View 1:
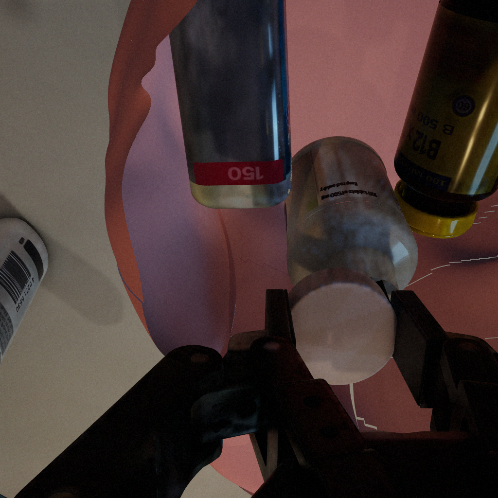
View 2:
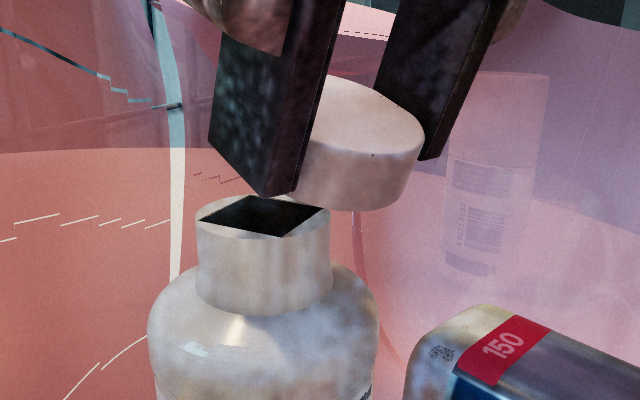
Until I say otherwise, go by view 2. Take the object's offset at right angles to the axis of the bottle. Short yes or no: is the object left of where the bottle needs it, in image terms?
No

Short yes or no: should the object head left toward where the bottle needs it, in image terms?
Yes

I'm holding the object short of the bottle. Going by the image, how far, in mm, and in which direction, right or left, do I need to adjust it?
13 mm, left

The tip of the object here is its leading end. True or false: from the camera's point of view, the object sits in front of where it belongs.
False

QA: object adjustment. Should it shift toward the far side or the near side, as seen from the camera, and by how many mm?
Near side, 3 mm

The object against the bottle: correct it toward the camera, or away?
toward the camera

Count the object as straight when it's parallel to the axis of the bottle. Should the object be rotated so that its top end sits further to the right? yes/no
no

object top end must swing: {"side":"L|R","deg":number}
{"side":"L","deg":13}

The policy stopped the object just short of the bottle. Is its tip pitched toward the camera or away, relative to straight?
Its tip is pitched away from the camera.

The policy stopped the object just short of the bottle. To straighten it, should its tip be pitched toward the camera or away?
Its tip should be pitched toward the camera.
